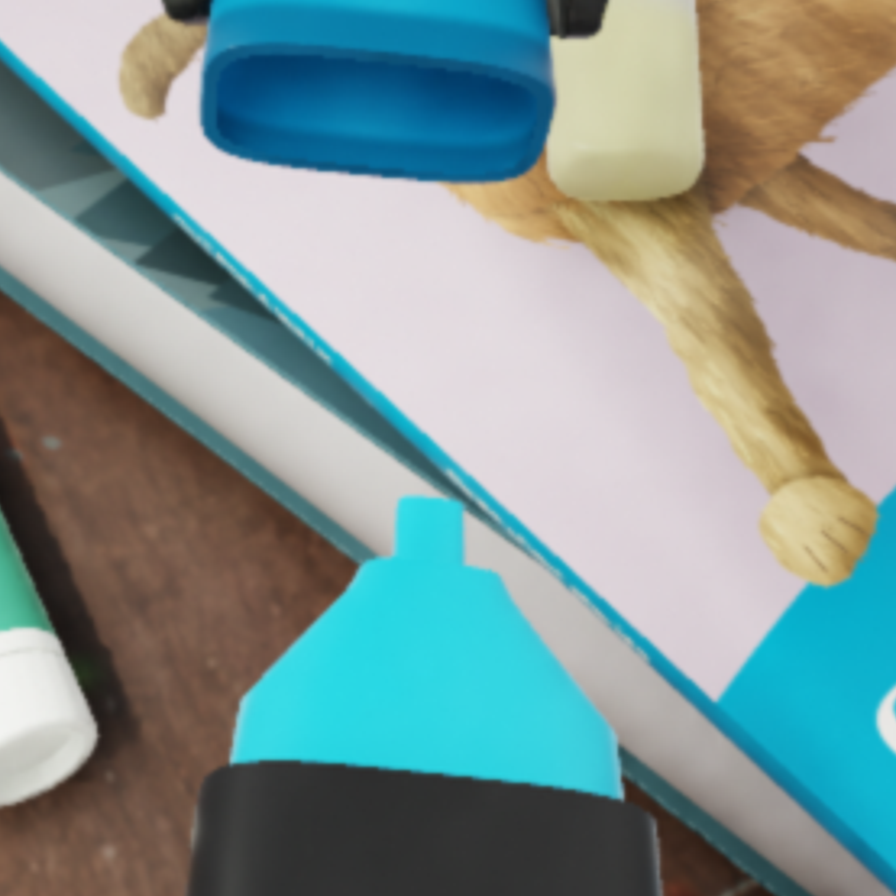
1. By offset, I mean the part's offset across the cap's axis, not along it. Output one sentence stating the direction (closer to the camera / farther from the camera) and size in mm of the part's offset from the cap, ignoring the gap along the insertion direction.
The part is 8 mm farther from the camera.
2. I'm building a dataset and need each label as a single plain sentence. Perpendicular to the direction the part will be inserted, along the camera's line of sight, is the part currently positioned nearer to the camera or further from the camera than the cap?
It is positioned further from the camera.
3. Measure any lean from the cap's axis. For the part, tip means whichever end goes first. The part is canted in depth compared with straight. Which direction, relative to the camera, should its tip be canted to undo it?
Toward the camera
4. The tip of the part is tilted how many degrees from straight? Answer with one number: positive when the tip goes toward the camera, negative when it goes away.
-7°
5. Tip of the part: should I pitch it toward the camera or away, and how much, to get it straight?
Toward, 7°
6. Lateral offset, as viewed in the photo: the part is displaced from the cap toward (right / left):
Right
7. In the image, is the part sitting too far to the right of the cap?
Yes
